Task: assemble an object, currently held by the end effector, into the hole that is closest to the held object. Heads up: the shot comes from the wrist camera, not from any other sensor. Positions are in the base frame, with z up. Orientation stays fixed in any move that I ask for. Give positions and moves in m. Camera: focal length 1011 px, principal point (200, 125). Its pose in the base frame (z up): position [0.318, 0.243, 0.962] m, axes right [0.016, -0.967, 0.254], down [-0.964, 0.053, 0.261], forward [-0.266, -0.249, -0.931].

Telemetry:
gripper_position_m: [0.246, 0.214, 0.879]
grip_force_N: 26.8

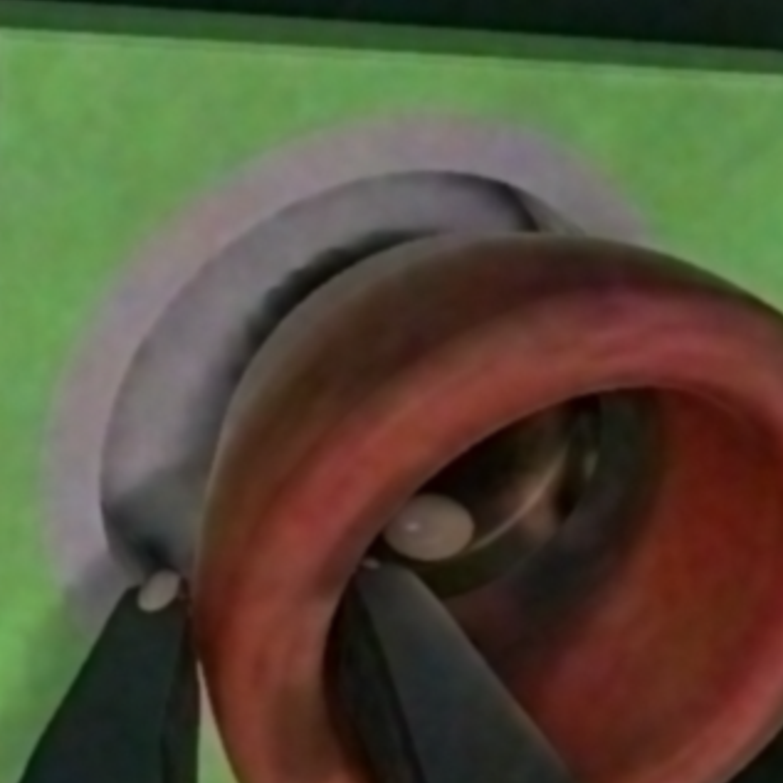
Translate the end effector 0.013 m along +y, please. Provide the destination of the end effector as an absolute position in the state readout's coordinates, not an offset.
[0.246, 0.227, 0.879]
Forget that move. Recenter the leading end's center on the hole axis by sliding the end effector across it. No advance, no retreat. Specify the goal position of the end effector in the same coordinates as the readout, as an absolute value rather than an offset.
[0.243, 0.218, 0.879]
